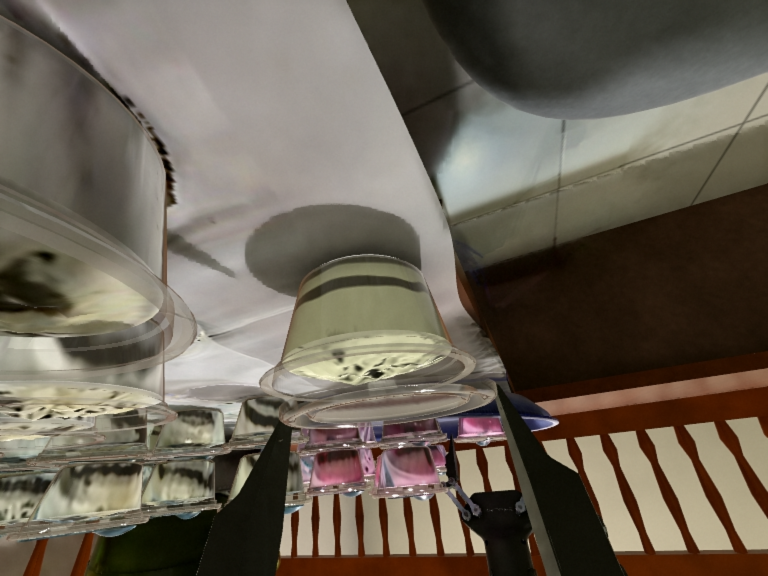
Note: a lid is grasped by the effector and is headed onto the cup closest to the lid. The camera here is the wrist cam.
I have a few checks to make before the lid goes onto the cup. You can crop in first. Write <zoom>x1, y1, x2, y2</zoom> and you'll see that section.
<zoom>160, 176, 560, 576</zoom>
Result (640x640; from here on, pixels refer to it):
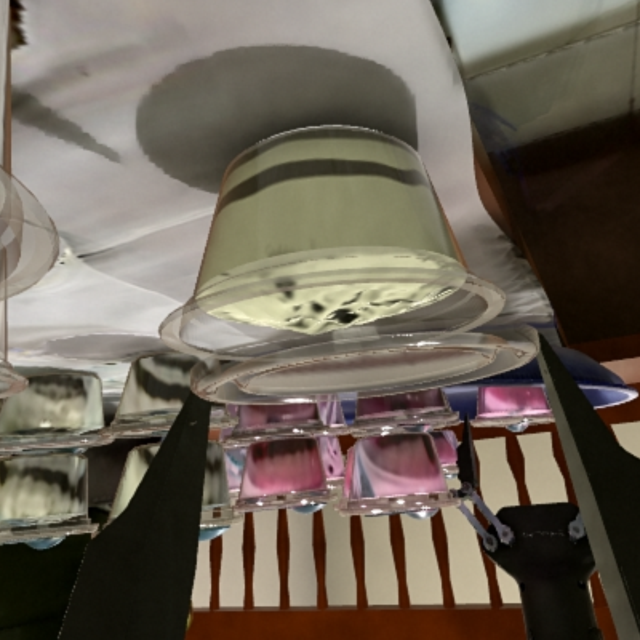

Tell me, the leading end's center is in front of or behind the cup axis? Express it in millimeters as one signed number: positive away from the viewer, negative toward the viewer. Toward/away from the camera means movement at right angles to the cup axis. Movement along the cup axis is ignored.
5.5

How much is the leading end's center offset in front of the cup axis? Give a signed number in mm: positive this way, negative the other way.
-5.5

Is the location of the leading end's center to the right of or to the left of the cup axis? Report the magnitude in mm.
6.2 mm right

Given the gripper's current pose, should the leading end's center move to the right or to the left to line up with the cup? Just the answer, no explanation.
left
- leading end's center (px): [366, 361]
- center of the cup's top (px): [337, 330]
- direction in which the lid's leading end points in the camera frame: [-0.10, -0.87, 0.48]
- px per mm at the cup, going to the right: 4.2
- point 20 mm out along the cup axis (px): [344, 423]
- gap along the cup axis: 6.9 mm
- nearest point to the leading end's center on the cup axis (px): [339, 360]
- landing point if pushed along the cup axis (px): [363, 332]
